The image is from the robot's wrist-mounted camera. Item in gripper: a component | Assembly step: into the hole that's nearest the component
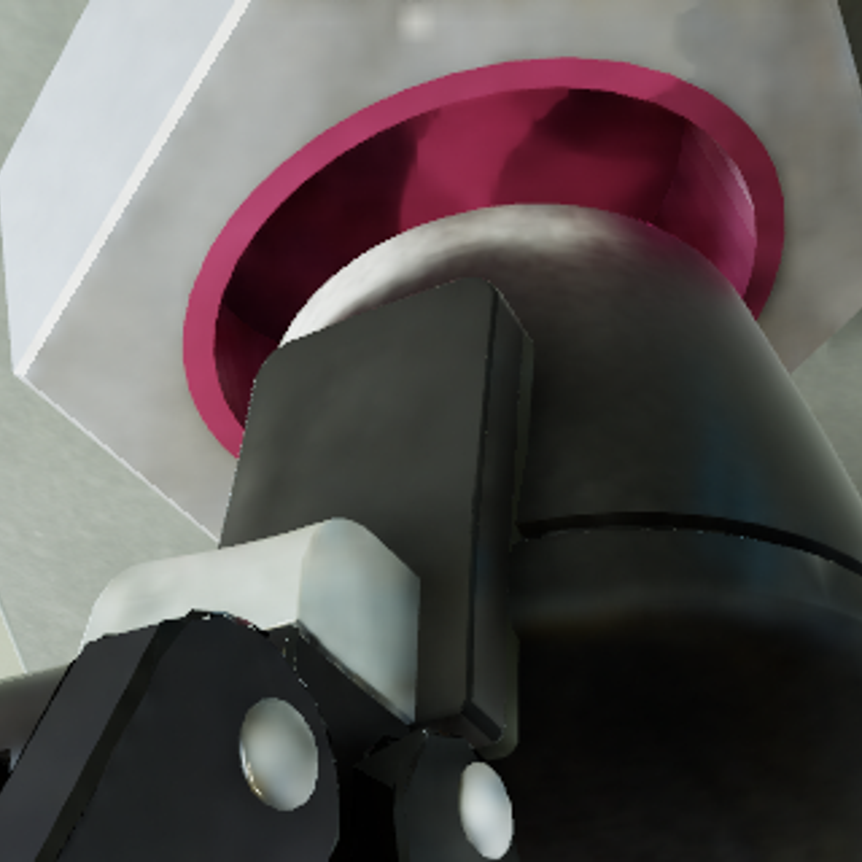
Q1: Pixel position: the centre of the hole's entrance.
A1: (489, 319)
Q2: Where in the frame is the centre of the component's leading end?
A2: (511, 402)
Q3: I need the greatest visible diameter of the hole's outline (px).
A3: 563 px
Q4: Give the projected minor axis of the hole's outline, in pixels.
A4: 374 px
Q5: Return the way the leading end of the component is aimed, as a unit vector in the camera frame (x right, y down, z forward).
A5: [-0.06, -0.70, 0.72]
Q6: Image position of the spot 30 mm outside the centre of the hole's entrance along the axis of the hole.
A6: (578, 550)
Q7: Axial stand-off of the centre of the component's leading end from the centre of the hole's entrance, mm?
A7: 9 mm
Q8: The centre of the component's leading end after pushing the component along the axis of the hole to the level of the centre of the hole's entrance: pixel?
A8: (488, 342)
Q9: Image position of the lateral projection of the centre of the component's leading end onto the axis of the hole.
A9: (512, 379)
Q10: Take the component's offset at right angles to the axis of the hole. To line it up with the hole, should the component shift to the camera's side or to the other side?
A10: the camera's side
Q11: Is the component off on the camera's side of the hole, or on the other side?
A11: the other side
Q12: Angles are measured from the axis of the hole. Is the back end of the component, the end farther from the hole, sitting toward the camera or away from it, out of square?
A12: Toward the camera
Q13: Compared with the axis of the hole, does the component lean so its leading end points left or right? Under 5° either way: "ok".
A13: right
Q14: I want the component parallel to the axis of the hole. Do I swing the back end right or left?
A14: right
